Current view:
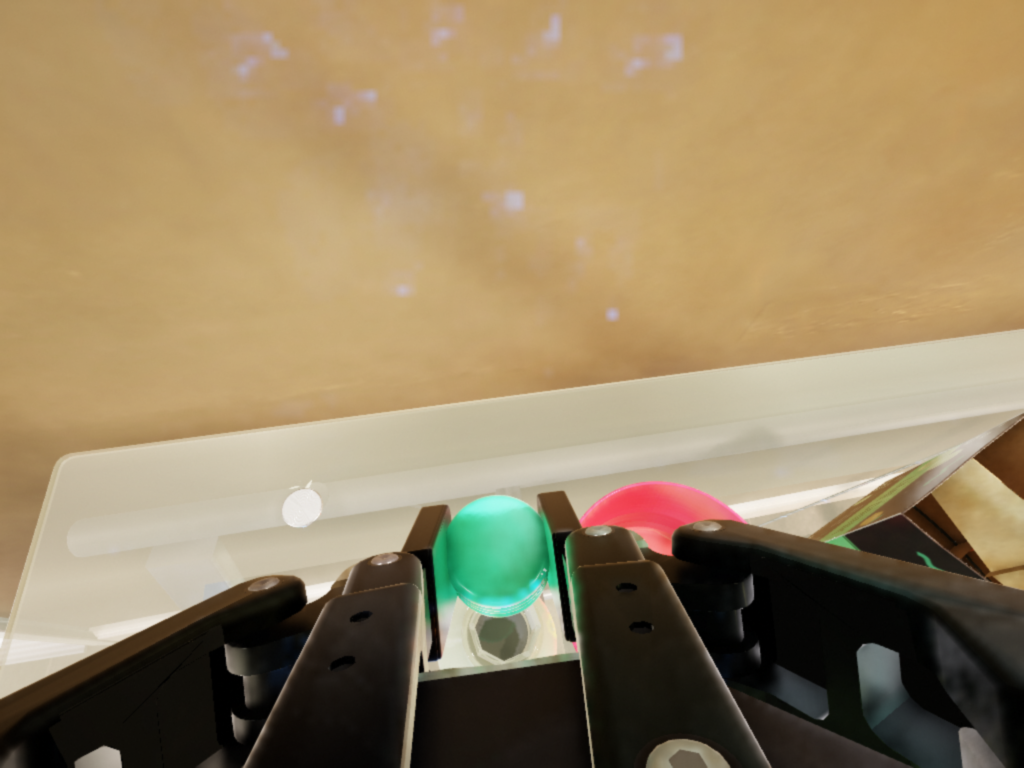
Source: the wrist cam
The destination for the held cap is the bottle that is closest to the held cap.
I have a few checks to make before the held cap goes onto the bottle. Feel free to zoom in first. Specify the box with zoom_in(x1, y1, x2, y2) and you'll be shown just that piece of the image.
zoom_in(420, 500, 670, 750)
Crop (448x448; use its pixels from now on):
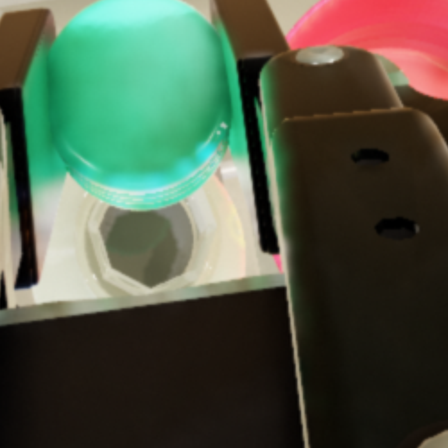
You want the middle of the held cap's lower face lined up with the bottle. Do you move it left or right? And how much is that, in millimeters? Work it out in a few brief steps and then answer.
Leading end at [143, 114], bottle at [152, 224]
Gap along the axis ≈ 22.1 mm
Pushed straight on, it lands at [137, 141]
Its miss has a component of 15.8 px left
Scale that way ≈ 6.13 px/mm
Offset = 15.8 / 6.13 = 2.6 mm
So: right, 2.6 mm
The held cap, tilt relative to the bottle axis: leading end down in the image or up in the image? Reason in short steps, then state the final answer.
Leading end at [143, 114]
10 mm back along its center line: [139, 95]
If it were straight, that would be at [146, 99]
The difference has a component of 3.9 px up in the image
At about 7.61 px/mm, that's 3.9 / 7.61 = 0.5 mm
Its back end leans asin(0.5 / 10) = 3° that way, so its leading end points down in the image
So: down
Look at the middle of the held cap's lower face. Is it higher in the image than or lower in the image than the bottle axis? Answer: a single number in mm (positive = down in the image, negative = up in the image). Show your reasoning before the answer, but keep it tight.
Leading end at [143, 114], bottle at [152, 224]
Gap along the axis ≈ 22.1 mm
Pushed straight on, it lands at [137, 141]
Its miss has a component of 83.2 px up in the image
Scale that way ≈ 6.64 px/mm
Offset = 83.2 / 6.64 = 12.5 mm
So: -12.5
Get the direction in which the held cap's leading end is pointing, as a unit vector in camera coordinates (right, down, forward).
[0.03, 0.56, 0.83]
